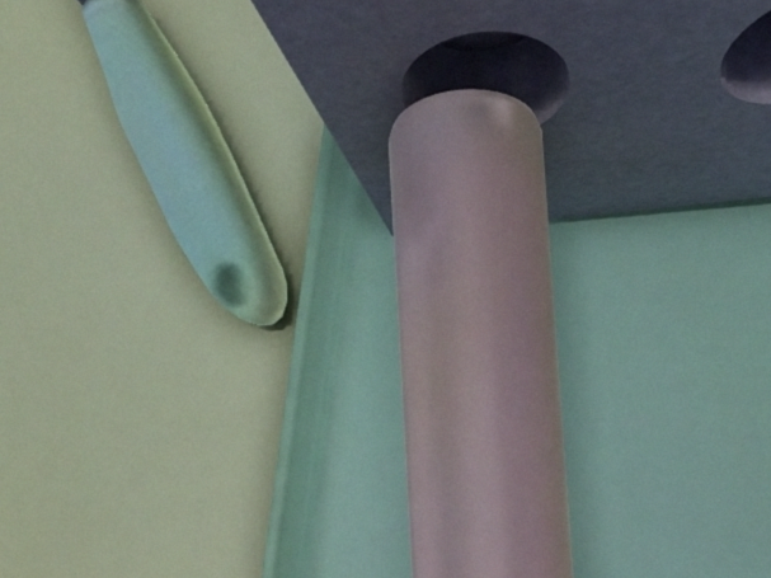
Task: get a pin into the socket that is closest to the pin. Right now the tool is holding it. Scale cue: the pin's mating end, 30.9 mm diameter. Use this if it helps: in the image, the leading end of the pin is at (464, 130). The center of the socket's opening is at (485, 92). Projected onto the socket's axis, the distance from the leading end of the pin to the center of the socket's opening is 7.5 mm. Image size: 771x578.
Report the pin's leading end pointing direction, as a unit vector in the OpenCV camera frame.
[-0.06, -1.00, 0.08]

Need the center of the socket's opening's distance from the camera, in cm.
15.4 cm

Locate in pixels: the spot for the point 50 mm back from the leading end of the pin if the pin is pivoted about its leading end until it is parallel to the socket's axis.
(477, 378)

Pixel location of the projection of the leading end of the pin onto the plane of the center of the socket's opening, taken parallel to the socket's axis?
(463, 94)

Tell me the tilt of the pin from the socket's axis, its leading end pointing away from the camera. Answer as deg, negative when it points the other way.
-1

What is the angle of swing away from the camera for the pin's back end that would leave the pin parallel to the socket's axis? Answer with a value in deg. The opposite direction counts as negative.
-1
